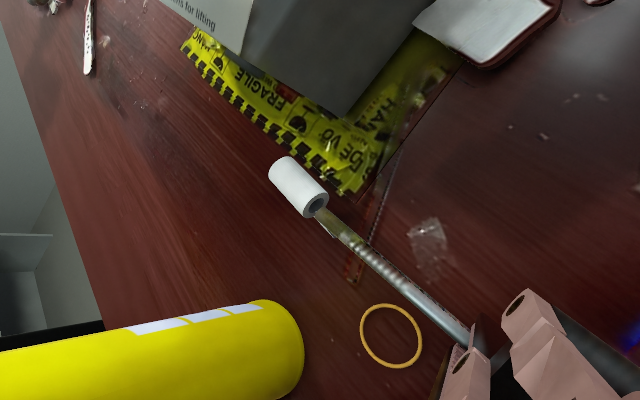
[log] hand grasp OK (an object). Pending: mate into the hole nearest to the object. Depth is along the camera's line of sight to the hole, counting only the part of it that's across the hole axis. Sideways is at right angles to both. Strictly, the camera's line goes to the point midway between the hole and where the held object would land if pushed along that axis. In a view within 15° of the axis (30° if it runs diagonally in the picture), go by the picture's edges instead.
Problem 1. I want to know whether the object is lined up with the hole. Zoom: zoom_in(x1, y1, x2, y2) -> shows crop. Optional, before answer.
zoom_in(280, 170, 380, 270)
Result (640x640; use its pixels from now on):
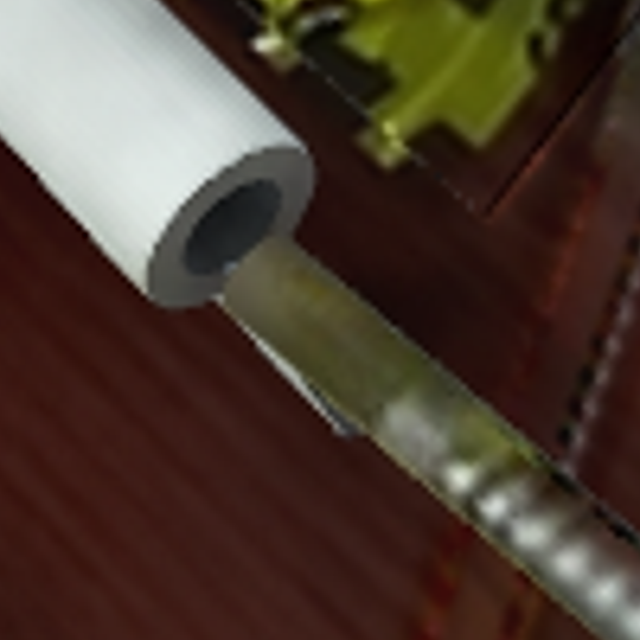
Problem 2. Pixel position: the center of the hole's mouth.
(232, 228)
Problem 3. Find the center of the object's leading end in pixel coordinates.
(254, 272)
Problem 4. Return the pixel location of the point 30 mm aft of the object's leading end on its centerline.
(552, 524)
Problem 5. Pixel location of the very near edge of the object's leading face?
(242, 258)
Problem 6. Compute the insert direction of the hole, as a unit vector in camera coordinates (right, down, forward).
[-0.61, -0.63, 0.48]
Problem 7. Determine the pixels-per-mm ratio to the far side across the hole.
6.1
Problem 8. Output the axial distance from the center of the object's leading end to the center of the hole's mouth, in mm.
4.0 mm
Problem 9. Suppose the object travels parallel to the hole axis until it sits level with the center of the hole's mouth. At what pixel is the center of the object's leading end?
(223, 238)
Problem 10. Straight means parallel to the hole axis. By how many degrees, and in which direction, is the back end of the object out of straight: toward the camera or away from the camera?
5°, away from the camera
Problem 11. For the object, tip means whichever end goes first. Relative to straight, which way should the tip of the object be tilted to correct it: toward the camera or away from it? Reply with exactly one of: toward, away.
away
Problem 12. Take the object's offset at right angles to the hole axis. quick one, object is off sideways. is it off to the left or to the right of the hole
to the left
